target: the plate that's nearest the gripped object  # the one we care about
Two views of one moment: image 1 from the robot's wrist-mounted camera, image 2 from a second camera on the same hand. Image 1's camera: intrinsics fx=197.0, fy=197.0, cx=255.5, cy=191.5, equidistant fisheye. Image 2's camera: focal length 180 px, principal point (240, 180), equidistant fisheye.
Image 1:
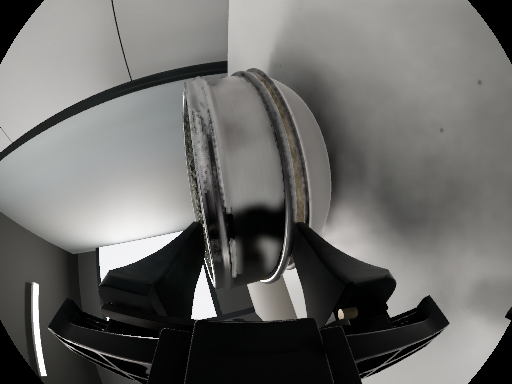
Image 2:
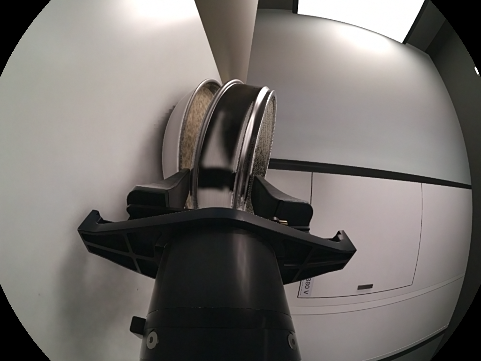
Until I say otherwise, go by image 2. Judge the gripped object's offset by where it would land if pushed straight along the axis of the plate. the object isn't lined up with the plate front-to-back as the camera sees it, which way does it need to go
back, away from the camera
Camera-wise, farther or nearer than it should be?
Nearer
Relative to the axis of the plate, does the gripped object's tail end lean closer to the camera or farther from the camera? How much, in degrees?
Closer, 4°
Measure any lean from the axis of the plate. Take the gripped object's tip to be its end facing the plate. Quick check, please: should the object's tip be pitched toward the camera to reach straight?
Yes
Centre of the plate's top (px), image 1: (256, 171)
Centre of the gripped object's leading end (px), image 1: (240, 179)
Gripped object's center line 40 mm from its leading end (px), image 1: (201, 185)
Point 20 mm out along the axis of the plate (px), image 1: (239, 175)
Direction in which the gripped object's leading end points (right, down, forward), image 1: [0.92, -0.16, 0.35]
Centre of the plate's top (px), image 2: (215, 154)
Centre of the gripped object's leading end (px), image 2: (227, 157)
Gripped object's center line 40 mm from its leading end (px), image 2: (256, 163)
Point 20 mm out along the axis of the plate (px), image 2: (229, 155)
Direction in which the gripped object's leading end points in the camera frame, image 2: [-0.96, -0.22, 0.20]
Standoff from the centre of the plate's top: 21 mm
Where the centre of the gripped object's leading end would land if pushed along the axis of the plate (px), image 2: (213, 157)
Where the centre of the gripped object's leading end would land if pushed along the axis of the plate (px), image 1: (260, 175)
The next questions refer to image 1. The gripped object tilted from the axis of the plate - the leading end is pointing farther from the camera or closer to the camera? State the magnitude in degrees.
Farther, 8°
